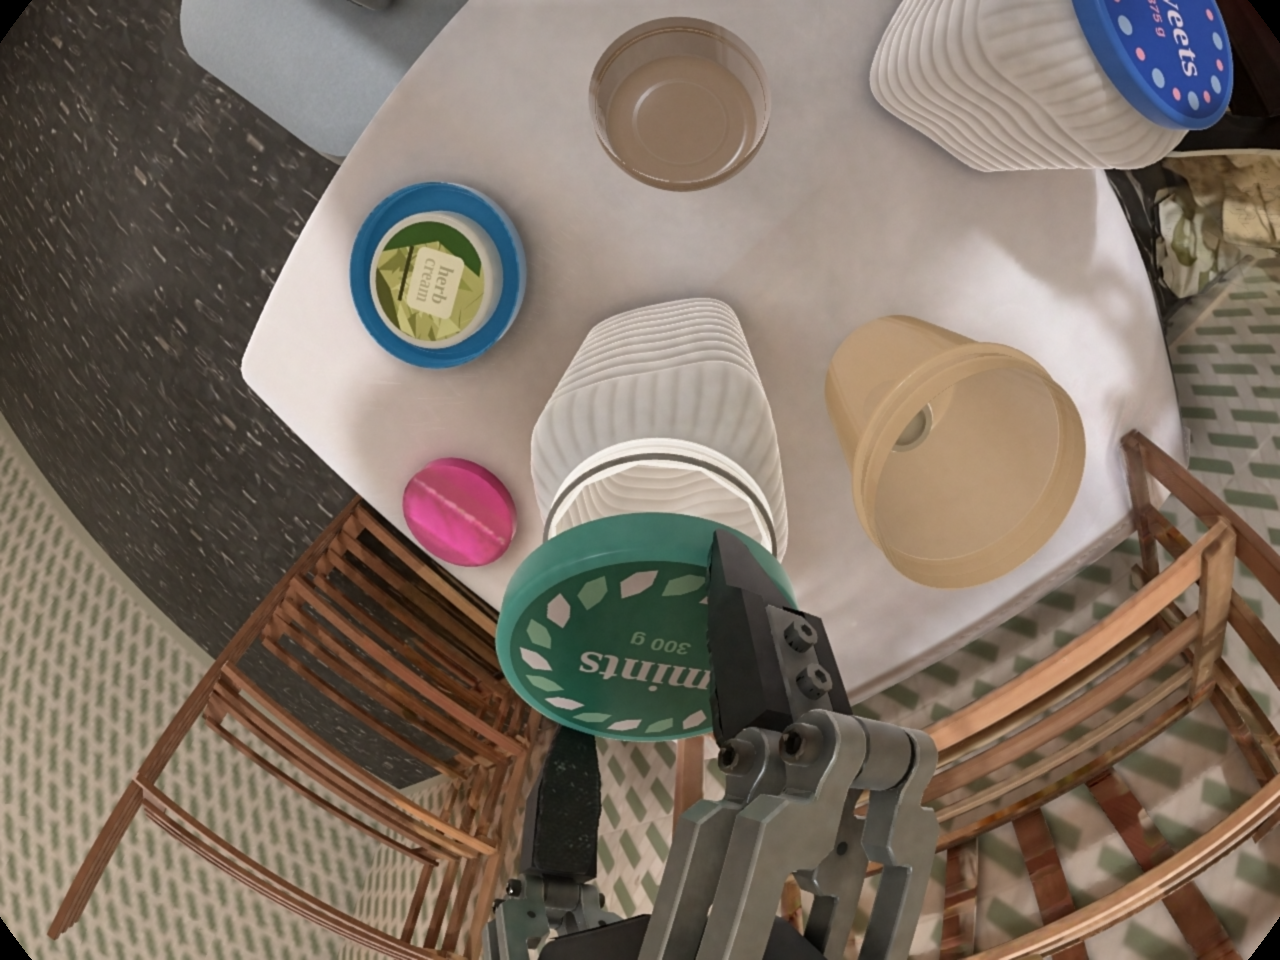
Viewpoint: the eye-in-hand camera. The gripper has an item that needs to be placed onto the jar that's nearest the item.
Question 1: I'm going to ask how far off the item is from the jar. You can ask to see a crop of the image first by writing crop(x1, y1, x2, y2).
crop(440, 280, 870, 710)
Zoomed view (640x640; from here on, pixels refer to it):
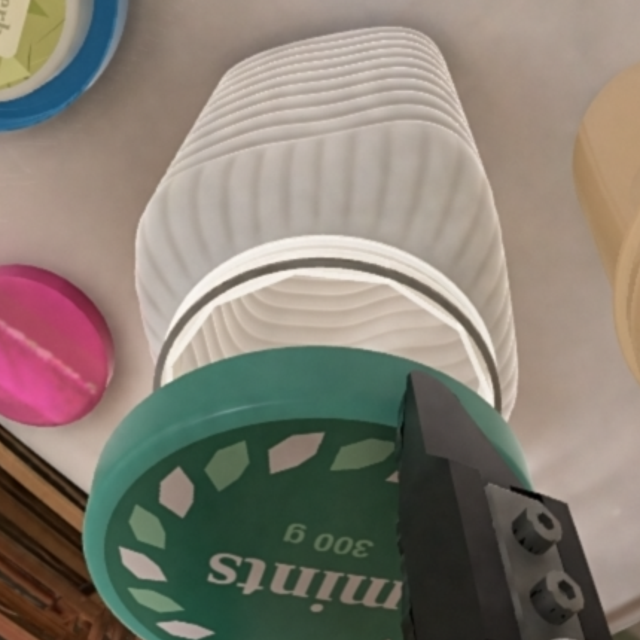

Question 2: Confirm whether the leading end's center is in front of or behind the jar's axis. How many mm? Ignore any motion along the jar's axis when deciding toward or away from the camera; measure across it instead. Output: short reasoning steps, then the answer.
Leading end at (312, 525), jar at (325, 418)
Gap along the axis ≈ 40.2 mm
Pushed straight on, it lands at (323, 405)
Its miss has a component of 13.2 px toward the viewer
Scale that way ≈ 3.29 px/mm
Offset = 13.2 / 3.29 = 4.0 mm
Answer: 4.0 mm in front

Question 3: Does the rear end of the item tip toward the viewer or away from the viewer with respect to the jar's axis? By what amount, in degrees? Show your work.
If it were straight, the item would be seen about 46° from end-on
It's seen about 48° from end-on
Its rear end leans 48 - 46 = 2° away from the viewer, so its leading end points toward the viewer
Answer: 2° away
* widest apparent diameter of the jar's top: 350 px
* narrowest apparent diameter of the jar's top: 279 px
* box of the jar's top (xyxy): [153, 259, 502, 540]
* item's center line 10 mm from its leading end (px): (313, 564)
